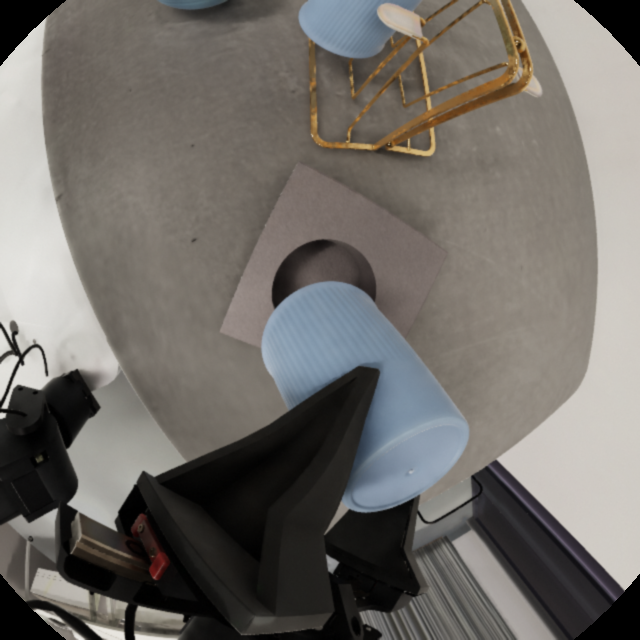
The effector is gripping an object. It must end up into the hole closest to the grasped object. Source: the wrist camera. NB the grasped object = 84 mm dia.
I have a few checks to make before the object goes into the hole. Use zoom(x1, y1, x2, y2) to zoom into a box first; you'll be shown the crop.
zoom(120, 160, 480, 520)
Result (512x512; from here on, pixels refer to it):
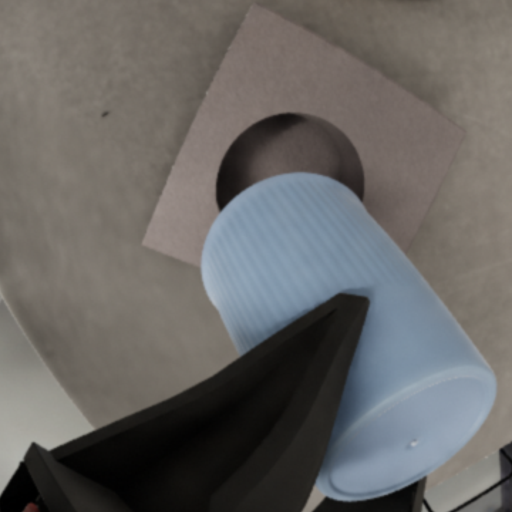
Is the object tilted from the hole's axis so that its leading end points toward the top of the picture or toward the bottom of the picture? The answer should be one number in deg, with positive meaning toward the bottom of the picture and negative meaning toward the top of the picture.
-7
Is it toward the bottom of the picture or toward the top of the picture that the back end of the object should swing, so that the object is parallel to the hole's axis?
Up
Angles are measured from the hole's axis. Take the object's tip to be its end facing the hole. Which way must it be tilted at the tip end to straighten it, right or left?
right
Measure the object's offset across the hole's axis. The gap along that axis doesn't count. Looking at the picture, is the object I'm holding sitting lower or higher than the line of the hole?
lower
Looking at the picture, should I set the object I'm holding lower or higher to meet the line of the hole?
higher
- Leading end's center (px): (291, 258)
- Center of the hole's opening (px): (293, 190)
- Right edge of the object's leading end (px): (370, 248)
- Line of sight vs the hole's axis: 18°
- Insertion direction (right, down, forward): [-0.22, -0.28, 0.93]
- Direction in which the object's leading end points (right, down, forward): [-0.29, -0.40, 0.87]
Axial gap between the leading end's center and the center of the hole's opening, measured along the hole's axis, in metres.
Can't tell exactly at this size: about 0.027 to 0.050 m. A closer look would help.
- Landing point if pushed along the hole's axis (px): (274, 233)
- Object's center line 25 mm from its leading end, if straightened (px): (305, 280)
